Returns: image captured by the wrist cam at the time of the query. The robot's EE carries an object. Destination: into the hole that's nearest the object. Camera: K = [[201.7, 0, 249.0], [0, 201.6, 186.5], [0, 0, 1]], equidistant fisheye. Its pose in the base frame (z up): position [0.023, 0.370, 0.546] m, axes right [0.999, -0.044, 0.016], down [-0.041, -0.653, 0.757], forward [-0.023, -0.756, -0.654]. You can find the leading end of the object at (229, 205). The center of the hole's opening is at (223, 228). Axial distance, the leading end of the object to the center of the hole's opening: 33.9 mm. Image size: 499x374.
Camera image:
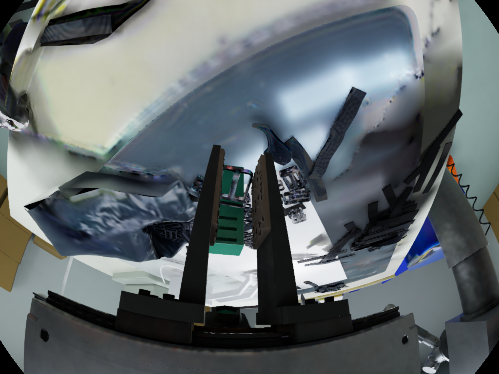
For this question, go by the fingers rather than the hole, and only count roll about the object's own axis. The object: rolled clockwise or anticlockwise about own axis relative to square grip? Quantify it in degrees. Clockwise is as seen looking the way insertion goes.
Clockwise, 5 deg

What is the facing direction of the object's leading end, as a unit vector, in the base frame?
[-0.24, -0.97, 0.01]

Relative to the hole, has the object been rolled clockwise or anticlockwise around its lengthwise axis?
Clockwise

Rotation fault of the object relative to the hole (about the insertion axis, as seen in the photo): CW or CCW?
CW

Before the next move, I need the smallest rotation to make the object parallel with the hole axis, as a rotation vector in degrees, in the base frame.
[1, 0, 0]

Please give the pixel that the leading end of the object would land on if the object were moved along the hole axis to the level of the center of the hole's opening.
(225, 228)

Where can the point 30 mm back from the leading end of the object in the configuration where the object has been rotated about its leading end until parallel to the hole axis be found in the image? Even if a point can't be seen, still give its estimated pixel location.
(235, 176)

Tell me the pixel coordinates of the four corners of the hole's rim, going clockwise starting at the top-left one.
(210, 225), (237, 227), (237, 230), (210, 228)

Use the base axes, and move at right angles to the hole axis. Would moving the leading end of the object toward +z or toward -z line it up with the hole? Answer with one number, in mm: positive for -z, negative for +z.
-0.2

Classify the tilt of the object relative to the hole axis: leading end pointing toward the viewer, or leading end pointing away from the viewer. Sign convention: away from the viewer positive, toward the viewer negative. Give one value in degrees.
-1

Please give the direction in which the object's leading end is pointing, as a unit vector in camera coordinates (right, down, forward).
[-0.20, 0.65, 0.73]

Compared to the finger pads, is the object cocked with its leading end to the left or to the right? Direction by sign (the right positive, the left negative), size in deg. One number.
0

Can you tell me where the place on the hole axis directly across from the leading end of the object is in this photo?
(228, 205)

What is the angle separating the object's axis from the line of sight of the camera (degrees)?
37 deg
